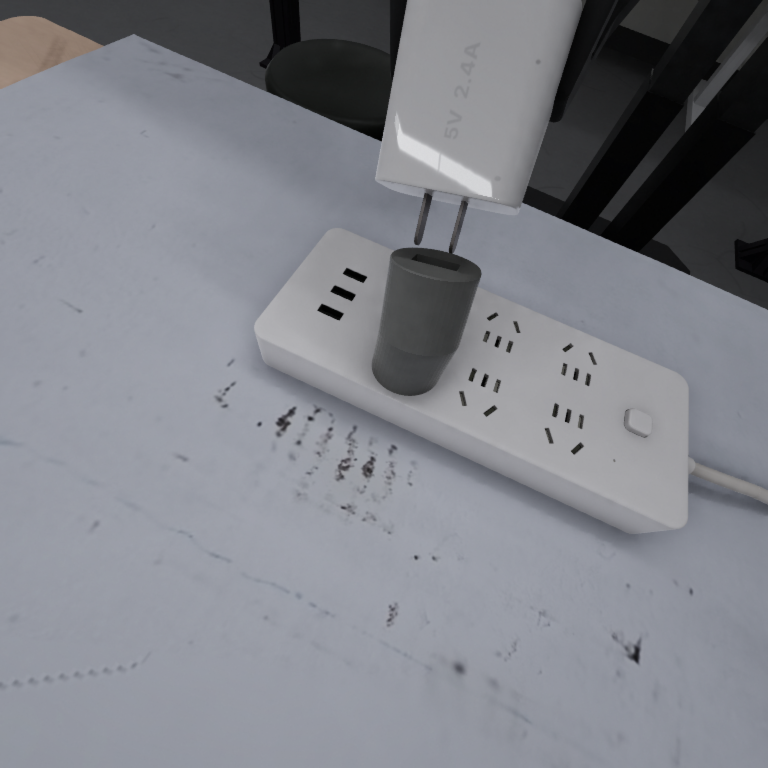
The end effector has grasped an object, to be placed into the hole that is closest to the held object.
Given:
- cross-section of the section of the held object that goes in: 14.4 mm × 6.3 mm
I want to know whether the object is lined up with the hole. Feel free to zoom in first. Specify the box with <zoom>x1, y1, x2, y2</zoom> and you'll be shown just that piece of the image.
<zoom>320, 70, 560, 310</zoom>
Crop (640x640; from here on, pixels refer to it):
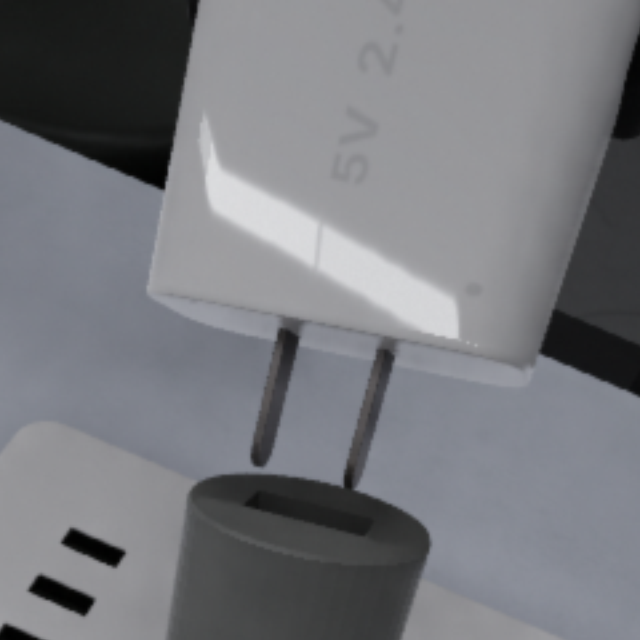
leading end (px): (303, 477)
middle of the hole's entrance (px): (309, 512)
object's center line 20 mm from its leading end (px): (344, 314)
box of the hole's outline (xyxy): [242, 490, 375, 537]
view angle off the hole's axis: 74°
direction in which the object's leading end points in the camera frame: [-0.21, 0.90, 0.39]
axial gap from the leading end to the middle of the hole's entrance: 3 mm
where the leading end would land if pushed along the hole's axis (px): (297, 501)
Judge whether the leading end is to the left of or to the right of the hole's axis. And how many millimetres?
2 mm left
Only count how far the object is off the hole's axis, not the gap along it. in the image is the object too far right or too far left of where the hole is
too far left
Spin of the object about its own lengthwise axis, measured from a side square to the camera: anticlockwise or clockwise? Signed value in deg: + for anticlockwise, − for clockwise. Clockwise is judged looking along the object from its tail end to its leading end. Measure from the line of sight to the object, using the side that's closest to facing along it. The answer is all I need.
-14
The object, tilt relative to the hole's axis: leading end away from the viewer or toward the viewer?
toward
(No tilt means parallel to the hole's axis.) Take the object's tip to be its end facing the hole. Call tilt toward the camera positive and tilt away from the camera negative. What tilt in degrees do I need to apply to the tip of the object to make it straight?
-13°
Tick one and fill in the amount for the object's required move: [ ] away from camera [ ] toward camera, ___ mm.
Toward camera, 4 mm
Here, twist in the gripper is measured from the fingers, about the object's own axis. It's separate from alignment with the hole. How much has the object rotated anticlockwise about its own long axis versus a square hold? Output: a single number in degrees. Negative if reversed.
-2
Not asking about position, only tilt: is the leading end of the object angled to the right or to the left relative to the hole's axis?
left
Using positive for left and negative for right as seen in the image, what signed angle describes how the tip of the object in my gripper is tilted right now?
2°
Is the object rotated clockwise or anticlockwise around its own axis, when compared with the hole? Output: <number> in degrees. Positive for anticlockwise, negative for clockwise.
-5
